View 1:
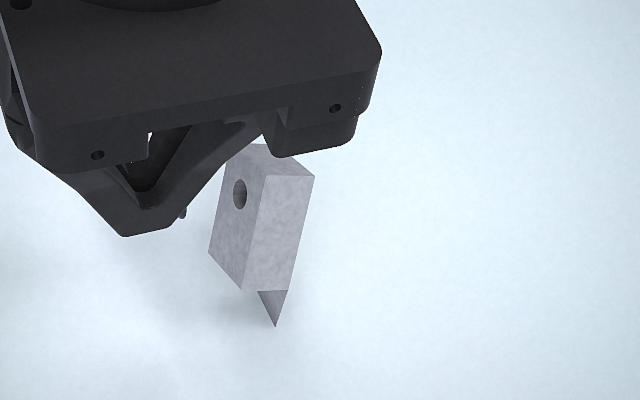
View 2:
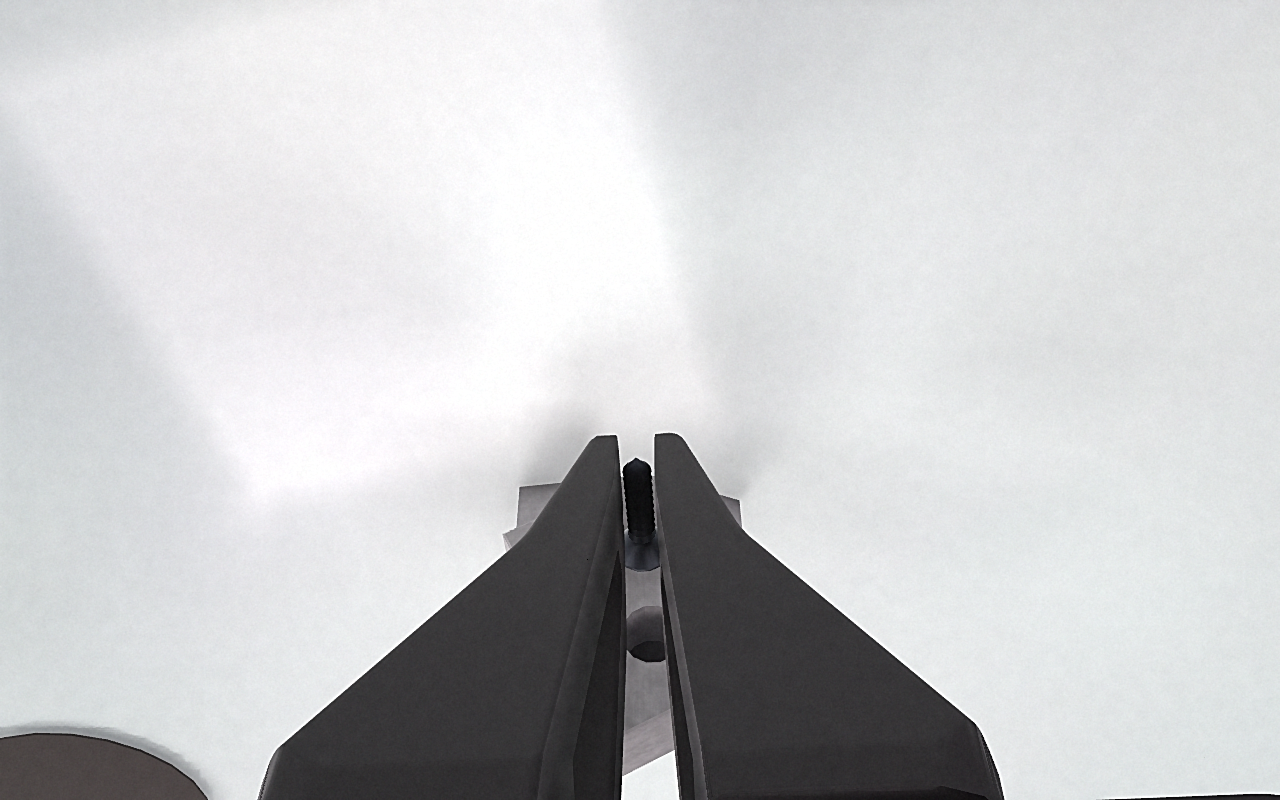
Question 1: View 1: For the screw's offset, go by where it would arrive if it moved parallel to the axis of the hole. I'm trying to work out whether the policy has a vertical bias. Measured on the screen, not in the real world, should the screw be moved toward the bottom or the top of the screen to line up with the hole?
Top
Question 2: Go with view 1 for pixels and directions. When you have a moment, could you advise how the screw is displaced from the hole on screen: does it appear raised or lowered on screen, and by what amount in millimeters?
Lowered, 3 mm
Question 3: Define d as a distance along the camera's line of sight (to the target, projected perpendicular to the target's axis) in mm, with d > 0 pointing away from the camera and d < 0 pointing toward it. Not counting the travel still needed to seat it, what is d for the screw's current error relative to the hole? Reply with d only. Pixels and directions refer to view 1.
3
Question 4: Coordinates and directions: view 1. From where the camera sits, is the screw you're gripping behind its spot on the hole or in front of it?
Behind
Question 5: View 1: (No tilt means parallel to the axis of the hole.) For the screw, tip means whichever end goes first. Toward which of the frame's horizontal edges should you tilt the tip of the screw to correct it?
Toward the bottom edge
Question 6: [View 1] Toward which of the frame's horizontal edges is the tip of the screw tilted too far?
Toward the top edge
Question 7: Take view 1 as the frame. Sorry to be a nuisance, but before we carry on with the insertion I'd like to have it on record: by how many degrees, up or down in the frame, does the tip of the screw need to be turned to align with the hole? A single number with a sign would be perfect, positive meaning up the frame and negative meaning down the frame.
-5°
